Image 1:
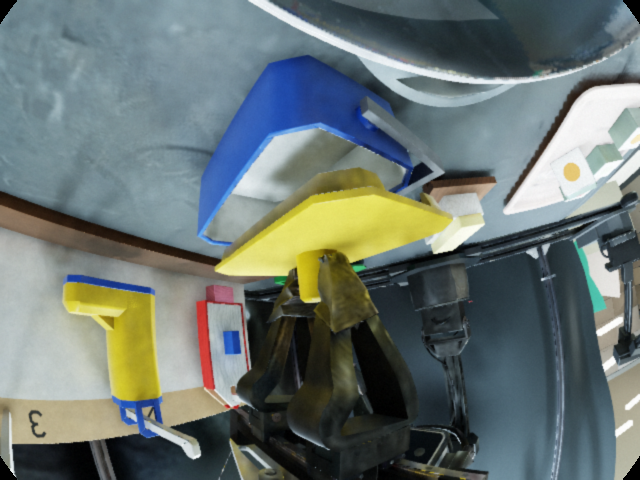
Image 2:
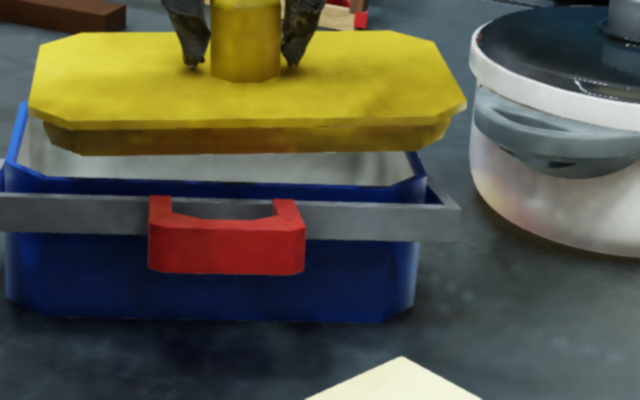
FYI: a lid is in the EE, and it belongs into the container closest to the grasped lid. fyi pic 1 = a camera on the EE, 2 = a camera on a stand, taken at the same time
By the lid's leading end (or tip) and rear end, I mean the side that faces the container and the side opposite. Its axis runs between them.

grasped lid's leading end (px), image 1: (314, 229)
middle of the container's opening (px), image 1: (289, 212)
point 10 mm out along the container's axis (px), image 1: (291, 230)
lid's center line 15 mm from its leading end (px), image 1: (317, 258)
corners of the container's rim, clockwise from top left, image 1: (291, 117), (420, 176), (290, 250), (197, 241)
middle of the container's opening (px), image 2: (216, 137)
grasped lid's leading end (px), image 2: (244, 112)
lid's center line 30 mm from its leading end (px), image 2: (245, 15)
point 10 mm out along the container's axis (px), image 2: (217, 106)
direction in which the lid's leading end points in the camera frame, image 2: [-0.03, 0.91, 0.41]
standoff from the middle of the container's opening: 11.4 mm
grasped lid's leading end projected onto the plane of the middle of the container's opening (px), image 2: (242, 148)
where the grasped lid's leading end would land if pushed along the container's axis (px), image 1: (311, 209)

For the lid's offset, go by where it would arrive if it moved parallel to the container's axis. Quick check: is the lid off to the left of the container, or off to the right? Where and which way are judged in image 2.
It's off to the right.

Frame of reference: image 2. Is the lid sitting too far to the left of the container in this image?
No

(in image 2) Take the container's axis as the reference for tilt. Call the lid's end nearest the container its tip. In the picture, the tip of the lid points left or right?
right

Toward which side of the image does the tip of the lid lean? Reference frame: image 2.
Right

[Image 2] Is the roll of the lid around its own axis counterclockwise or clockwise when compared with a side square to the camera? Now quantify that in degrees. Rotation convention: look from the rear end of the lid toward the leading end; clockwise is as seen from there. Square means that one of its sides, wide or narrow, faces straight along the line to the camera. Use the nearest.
counterclockwise, 4°

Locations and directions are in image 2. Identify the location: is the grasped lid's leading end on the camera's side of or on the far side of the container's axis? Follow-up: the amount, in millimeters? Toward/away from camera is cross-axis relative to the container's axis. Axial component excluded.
camera's side, 8.4 mm

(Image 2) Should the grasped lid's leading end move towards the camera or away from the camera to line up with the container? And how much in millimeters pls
away, 8.4 mm

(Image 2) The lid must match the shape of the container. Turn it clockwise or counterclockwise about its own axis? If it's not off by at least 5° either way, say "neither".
neither

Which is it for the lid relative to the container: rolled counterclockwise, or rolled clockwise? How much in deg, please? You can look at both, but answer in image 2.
counterclockwise, 1°

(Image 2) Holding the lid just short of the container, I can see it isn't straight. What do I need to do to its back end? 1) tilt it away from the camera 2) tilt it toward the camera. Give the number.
1

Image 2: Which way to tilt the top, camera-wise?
Away from the camera.

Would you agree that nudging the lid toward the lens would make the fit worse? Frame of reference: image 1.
Yes
